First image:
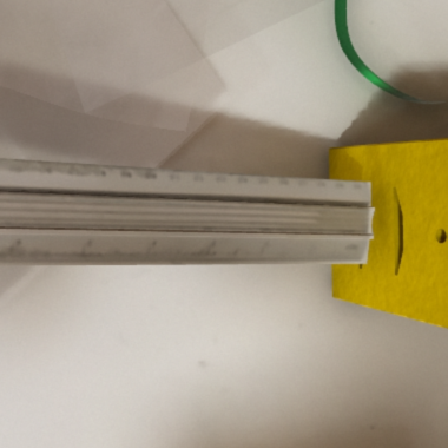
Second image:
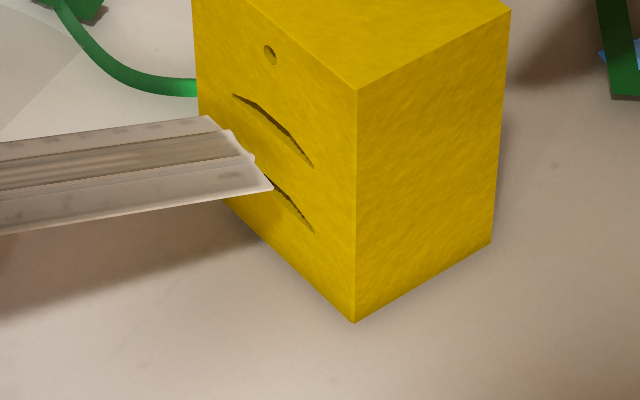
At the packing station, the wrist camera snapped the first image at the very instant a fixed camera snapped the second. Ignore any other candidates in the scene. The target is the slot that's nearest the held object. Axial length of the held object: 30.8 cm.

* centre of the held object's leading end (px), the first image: [370, 223]
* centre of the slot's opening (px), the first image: [398, 231]
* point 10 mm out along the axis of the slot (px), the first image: [374, 232]
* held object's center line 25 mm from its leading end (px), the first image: [324, 221]
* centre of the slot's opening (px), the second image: [272, 124]
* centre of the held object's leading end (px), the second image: [240, 148]
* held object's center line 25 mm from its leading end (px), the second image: [155, 160]
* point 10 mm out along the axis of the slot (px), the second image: [239, 141]
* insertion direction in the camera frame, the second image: [0.79, -0.43, 0.43]
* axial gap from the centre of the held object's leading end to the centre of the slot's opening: 7.5 mm
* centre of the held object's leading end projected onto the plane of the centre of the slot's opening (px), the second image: [265, 135]
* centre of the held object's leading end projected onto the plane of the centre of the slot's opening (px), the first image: [388, 222]
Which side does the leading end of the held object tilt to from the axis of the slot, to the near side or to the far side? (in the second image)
far side
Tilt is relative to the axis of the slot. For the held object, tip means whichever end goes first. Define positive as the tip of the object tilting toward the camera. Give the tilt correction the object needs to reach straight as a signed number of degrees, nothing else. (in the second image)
11
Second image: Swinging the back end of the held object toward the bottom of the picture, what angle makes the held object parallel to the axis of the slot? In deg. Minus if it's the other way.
16
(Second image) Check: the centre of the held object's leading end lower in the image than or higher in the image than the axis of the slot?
lower
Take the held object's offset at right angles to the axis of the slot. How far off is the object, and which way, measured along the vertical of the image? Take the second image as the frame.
1.5 mm toward the bottom
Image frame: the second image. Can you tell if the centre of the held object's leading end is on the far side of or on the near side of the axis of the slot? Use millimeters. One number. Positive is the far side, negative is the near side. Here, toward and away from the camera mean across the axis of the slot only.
6.6
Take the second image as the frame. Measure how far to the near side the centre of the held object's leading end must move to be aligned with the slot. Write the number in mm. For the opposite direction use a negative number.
6.6
